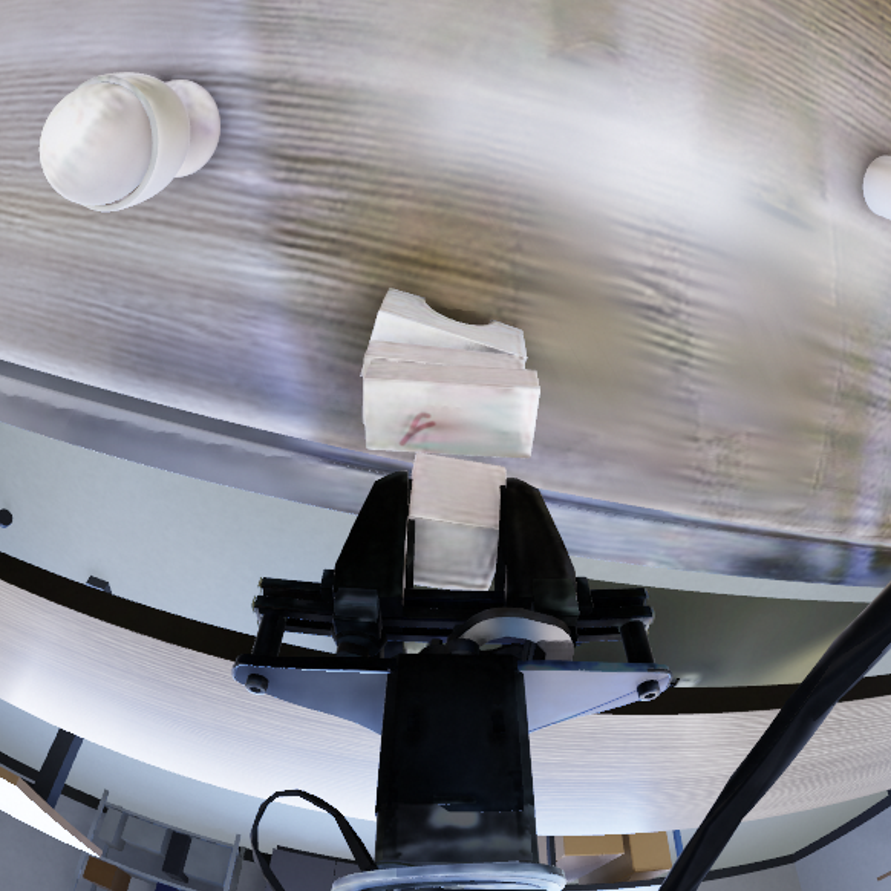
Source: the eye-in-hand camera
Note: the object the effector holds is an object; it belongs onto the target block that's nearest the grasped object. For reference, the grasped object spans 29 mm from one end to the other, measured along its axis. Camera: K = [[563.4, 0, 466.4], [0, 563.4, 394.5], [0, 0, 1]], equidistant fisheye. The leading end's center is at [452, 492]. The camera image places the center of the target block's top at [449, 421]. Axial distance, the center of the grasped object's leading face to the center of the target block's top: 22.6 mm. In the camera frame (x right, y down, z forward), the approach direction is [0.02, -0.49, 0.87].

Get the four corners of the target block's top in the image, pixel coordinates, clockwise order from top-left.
[362, 378], [541, 389], [530, 460], [365, 450]
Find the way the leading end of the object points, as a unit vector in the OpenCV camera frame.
[-0.01, -0.51, 0.86]
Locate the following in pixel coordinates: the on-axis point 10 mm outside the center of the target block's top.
[448, 437]
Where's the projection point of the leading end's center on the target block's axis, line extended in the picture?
[446, 459]
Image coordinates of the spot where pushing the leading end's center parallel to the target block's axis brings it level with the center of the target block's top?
[454, 452]
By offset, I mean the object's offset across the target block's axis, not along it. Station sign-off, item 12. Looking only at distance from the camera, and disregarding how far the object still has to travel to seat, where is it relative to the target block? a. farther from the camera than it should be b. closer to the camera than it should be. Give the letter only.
a
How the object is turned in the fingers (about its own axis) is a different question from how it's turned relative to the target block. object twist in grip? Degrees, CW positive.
+9°
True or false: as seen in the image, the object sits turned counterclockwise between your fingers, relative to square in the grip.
False
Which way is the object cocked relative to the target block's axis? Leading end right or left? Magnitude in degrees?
2° left
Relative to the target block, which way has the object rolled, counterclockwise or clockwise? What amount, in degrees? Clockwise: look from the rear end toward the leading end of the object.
9° clockwise
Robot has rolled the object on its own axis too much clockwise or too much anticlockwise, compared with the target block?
clockwise
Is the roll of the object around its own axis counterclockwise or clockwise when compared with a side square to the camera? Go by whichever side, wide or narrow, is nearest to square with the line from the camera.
Clockwise
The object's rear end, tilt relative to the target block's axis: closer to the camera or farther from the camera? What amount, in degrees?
1° farther
